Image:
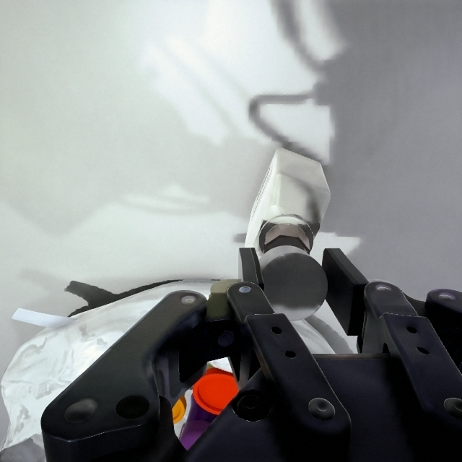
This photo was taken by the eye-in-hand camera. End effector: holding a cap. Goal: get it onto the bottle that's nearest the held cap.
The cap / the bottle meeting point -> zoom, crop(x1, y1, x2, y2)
crop(230, 190, 370, 330)
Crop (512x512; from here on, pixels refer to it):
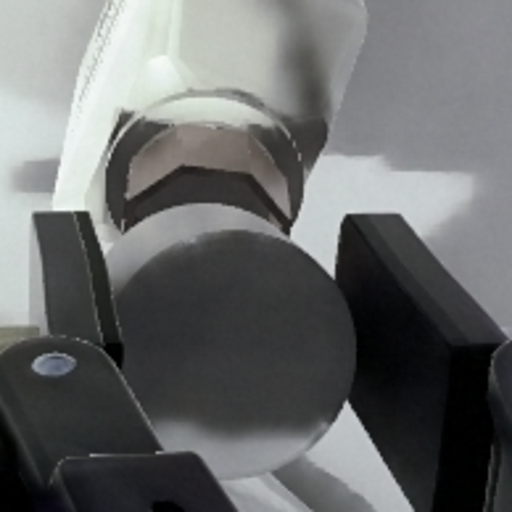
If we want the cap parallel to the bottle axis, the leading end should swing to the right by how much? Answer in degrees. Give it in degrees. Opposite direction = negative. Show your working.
Leading end at (202, 320)
10 mm back along its center line: (217, 340)
If it were straight, that would be at (202, 364)
The difference has a component of 15.3 px to the right
At about 8.38 px/mm, that's 15.3 / 8.38 = 1.8 mm
Its rear end leans asin(1.8 / 10) = 10° that way, so its leading end points to the left
So: 10
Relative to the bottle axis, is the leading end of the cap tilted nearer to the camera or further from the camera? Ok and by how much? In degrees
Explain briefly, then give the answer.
Leading end at (202, 320)
10 mm back along its center line: (217, 340)
If it were straight, that would be at (202, 364)
The difference has a component of 21.6 px nearer to the camera
At about 6.96 px/mm, that's 21.6 / 6.96 = 3.1 mm
Its rear end leans asin(3.1 / 10) = 18° that way, so its leading end points further from the camera
So: further, 18°
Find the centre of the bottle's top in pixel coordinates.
(204, 243)
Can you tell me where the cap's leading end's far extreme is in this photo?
(210, 434)
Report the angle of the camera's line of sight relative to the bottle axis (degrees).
29°
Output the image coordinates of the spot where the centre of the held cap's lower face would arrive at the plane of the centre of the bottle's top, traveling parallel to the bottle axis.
(201, 241)
